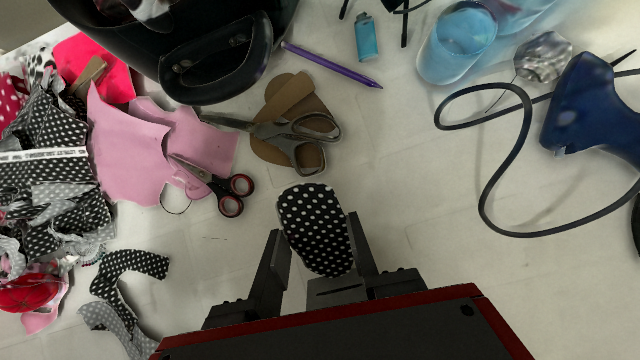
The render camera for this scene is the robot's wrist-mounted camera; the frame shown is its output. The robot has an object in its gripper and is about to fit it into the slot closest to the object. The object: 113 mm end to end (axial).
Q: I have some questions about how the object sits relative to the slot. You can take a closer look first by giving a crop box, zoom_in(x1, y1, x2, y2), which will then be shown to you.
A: zoom_in(240, 130, 410, 300)
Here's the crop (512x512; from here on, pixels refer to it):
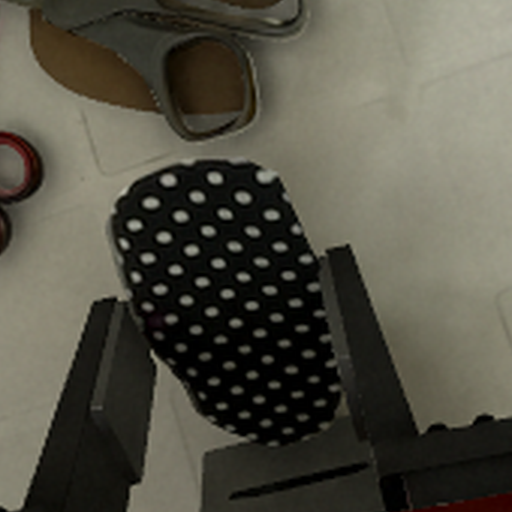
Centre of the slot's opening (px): [297, 481]
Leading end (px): [289, 443]
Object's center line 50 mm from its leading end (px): [248, 342]
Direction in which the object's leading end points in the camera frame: [0.27, 0.81, 0.52]
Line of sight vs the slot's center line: 38°
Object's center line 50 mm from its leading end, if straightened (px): [235, 331]
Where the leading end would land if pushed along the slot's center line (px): [298, 463]
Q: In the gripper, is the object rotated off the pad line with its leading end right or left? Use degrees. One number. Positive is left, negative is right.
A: -1
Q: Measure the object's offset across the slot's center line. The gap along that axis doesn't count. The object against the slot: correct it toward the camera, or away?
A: toward the camera
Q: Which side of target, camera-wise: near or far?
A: Far.
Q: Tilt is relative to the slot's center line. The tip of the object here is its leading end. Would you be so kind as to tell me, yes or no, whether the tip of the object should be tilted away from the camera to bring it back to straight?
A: No
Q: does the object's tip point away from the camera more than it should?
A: yes
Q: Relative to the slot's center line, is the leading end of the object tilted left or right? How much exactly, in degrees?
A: Left, 2°
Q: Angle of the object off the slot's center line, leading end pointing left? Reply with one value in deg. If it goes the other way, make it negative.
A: 2
